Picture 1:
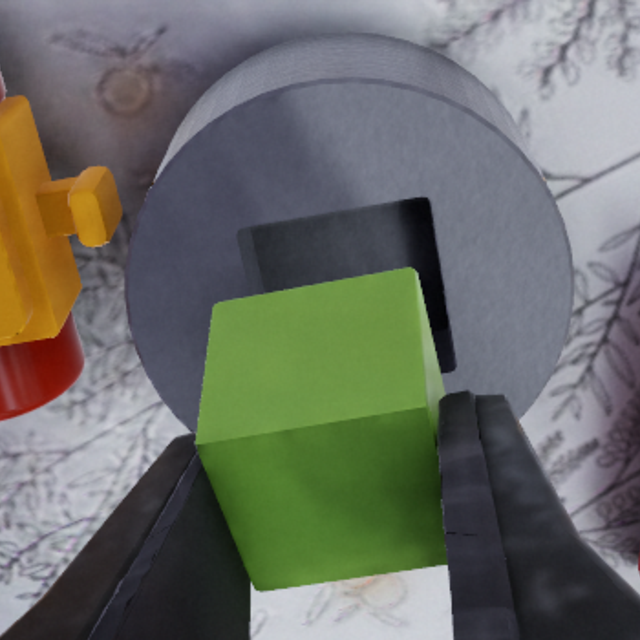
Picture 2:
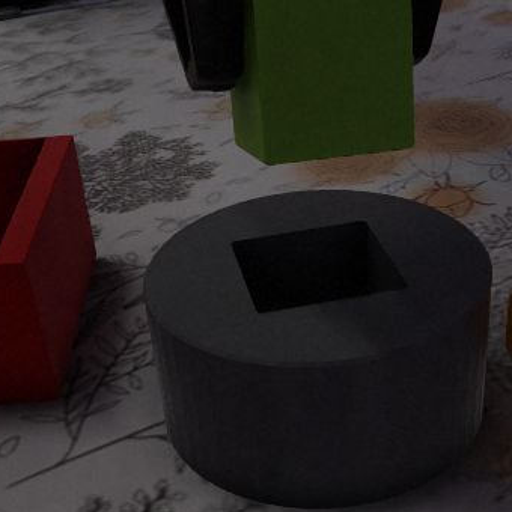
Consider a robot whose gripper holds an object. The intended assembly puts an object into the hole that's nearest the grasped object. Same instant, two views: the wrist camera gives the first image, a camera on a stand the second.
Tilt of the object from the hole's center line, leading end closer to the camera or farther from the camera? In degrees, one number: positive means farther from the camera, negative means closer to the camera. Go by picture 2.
-14.1
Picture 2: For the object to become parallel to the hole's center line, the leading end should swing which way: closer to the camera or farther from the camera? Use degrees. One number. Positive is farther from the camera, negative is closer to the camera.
14.1
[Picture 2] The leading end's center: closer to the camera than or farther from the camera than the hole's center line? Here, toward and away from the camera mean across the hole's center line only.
closer
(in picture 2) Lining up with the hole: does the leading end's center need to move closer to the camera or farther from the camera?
farther
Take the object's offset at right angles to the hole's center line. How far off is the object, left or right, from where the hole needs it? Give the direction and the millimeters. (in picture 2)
1.9 mm right
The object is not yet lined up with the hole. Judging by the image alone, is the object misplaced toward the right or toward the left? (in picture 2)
Toward the right
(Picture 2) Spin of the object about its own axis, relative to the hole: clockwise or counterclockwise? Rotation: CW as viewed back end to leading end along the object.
counterclockwise
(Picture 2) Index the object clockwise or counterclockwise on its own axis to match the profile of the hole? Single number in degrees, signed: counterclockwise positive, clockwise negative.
-2.2
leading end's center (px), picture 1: (335, 360)
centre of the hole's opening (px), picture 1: (349, 302)
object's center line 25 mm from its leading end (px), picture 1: (335, 508)
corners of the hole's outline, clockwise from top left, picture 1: (234, 229), (429, 195), (457, 371), (274, 400)
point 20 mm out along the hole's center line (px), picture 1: (349, 363)
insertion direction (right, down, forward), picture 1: [0.01, -0.41, 0.91]
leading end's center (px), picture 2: (320, 147)
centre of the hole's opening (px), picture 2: (315, 263)
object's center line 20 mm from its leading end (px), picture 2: (313, 23)
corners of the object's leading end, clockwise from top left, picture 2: (234, 146), (367, 131), (417, 149), (265, 167)
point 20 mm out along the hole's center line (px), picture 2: (310, 162)
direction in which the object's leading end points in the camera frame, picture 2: [0.08, 0.93, 0.36]
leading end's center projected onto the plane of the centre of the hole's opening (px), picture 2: (325, 268)
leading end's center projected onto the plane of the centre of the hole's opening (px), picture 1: (336, 288)
